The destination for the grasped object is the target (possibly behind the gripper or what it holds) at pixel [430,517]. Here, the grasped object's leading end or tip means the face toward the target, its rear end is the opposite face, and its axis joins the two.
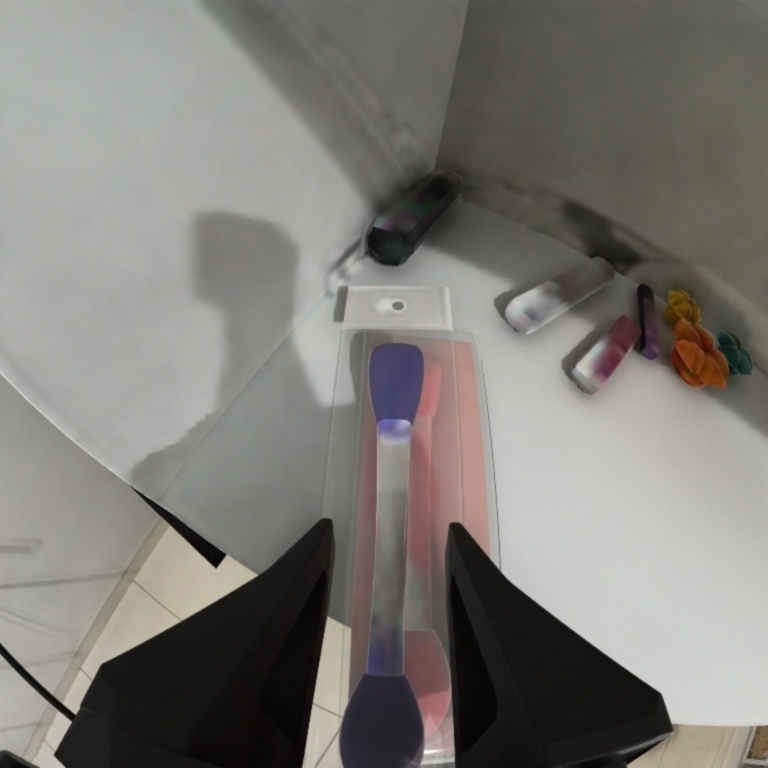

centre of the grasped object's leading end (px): (392, 510)
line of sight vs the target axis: 18.2 degrees
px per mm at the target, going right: 2.8
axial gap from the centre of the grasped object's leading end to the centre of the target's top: 0.012 m
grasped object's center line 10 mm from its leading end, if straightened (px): (396, 502)
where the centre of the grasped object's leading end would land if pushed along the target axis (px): (387, 519)
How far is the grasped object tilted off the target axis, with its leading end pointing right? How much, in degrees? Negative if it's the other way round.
8.2
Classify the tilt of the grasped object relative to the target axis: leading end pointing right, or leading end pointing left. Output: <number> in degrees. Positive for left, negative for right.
-8.2
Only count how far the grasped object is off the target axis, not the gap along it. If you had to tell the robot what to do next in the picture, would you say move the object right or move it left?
I'd say move it right.
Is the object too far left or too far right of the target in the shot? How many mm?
Left, 15 mm
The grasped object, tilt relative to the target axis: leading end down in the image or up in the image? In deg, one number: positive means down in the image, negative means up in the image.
-1.2
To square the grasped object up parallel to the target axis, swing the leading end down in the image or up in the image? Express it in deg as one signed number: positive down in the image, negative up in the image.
1.2
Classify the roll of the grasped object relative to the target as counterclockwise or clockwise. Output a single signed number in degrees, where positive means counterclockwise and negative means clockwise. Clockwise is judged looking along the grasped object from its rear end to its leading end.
-0.3
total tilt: 8.2 degrees
